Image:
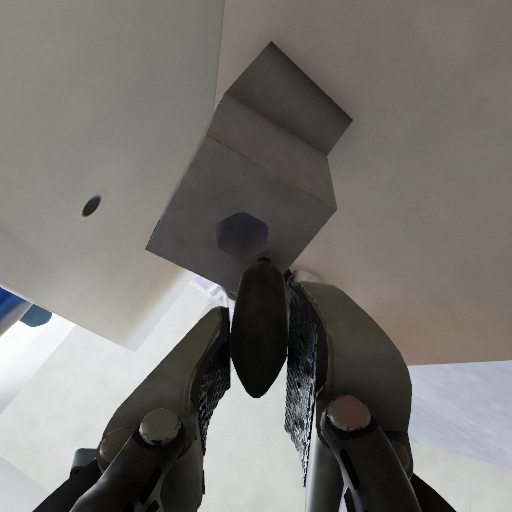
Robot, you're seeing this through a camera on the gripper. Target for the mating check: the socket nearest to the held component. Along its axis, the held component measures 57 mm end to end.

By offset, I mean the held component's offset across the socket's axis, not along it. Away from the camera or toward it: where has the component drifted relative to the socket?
Away from it

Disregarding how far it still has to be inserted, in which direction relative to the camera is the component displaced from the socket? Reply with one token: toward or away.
away

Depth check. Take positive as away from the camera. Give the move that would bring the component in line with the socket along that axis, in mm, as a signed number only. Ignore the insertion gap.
-8.6

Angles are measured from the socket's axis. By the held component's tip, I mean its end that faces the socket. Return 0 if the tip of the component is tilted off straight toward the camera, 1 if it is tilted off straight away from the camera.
0

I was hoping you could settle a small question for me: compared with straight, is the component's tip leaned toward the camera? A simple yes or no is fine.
Yes

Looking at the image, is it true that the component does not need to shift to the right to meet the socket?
Yes

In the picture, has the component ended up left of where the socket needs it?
No

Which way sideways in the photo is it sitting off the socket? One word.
right
